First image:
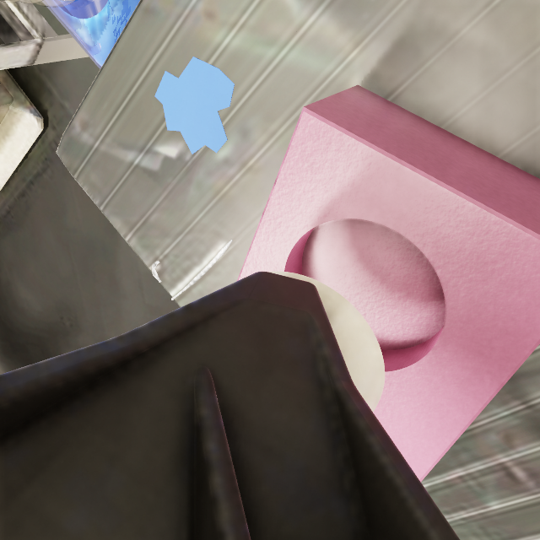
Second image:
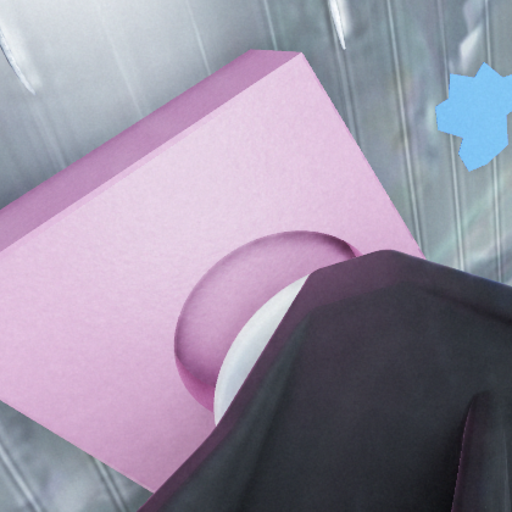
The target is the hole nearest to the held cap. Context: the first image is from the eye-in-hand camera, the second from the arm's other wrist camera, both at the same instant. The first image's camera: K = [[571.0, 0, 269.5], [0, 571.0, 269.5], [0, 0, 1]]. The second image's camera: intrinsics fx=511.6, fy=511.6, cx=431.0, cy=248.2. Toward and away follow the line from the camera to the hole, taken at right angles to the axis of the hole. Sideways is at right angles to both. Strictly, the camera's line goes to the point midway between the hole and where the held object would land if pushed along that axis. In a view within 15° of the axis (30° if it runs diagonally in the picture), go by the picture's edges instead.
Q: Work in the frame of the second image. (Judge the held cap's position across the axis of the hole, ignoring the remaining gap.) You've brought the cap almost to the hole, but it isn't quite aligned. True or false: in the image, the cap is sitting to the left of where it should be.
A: False
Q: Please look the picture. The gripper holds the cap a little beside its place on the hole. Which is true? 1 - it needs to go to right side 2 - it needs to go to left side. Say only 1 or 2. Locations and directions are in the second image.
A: 2
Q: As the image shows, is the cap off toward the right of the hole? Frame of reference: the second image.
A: Yes
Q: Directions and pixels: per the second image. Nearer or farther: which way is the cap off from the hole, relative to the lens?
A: Nearer
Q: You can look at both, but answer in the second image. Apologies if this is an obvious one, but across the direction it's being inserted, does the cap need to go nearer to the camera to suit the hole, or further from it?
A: further
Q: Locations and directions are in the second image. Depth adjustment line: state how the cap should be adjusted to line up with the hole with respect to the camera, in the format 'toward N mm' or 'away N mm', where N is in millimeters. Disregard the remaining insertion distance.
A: away 3.7 mm
